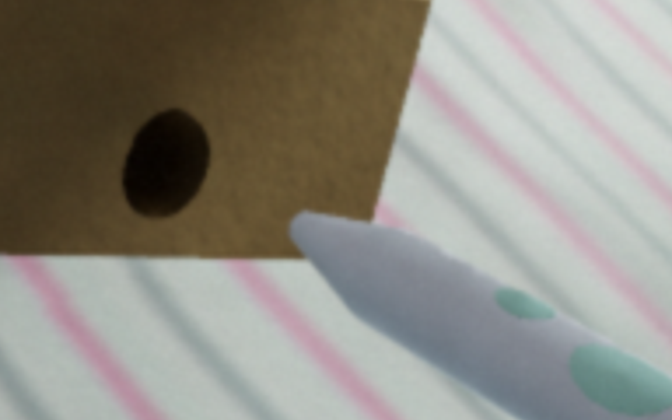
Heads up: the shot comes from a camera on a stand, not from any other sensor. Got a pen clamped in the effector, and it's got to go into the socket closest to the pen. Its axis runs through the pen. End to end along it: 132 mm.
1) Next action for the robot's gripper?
Swing the pen's rear end 3° toward the top of the picture and 3° away from the viewer, pivoting on its leading end. Then guide it straight in.
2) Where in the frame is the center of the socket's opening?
[167, 164]
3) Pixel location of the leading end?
[302, 226]
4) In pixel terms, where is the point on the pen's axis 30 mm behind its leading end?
[535, 364]
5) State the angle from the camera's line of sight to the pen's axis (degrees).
45°
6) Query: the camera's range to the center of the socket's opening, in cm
18.0 cm
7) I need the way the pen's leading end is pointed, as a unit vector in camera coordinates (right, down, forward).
[-0.58, -0.33, 0.75]
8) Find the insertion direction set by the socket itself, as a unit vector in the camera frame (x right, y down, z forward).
[-0.65, -0.29, 0.71]
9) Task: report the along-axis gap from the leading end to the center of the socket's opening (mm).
20.2 mm
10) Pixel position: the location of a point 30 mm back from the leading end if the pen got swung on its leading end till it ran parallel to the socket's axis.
[558, 349]
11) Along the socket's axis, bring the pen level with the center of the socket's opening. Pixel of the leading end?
[163, 160]
